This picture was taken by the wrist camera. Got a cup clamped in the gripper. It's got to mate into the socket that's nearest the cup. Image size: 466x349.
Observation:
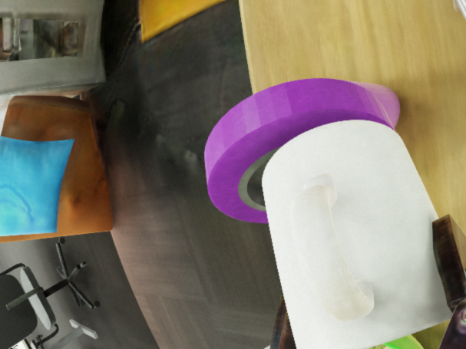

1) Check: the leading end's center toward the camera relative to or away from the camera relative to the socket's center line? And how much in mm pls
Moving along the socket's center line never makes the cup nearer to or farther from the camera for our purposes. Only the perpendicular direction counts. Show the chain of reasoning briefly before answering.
Leading end at [331, 160], socket at [307, 179]
Gap along the axis ≈ 11.4 mm
Pushed straight in, it lands at [324, 141]
Its miss has a component of 30.5 px toward the camera
Scale that way ≈ 1.01 px/mm
Offset = 30.5 / 1.01 = 30.2 mm
So: 30.2 mm toward
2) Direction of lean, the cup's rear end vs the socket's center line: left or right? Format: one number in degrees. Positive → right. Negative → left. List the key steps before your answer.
Leading end at [331, 160]
50 mm back along its center line: [364, 260]
If it were straight, that would be at [366, 259]
The difference has a component of 2.1 px left
At about 2.45 px/mm, that's 2.1 / 2.45 = 0.9 mm
Its rear end leans asin(0.9 / 50) = 1° that way, so its leading end points right
So: -1
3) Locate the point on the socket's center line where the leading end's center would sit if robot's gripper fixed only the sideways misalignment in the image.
[312, 196]
